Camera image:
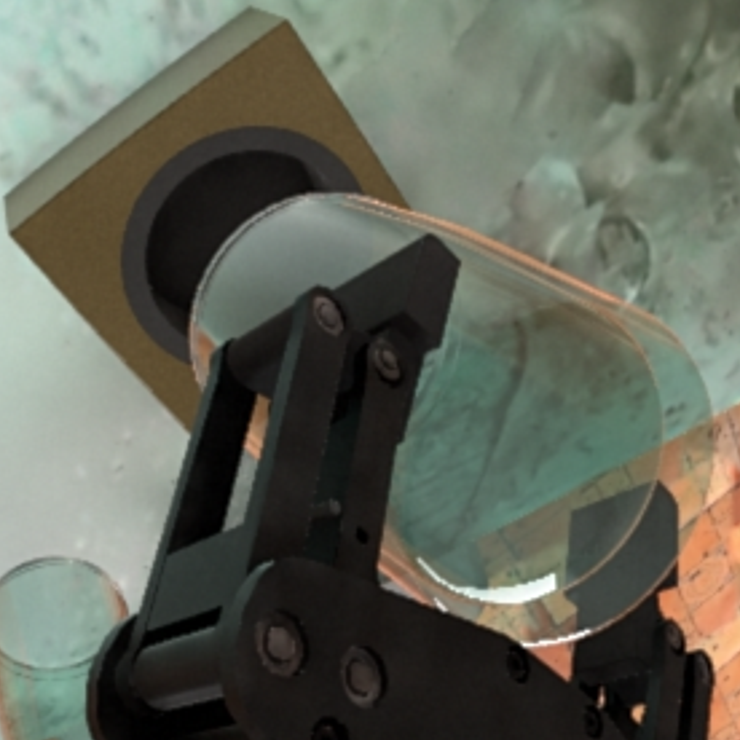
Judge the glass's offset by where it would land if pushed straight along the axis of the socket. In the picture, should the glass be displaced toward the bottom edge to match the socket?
Yes

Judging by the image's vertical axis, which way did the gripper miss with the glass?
Up

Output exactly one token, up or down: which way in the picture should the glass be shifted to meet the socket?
down

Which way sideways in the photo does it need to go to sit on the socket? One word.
right

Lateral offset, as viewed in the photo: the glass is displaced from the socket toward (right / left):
Left

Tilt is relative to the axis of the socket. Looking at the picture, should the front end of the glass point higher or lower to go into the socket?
higher

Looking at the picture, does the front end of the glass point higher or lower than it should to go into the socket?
lower

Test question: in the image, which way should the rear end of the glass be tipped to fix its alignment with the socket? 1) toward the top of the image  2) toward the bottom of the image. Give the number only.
2
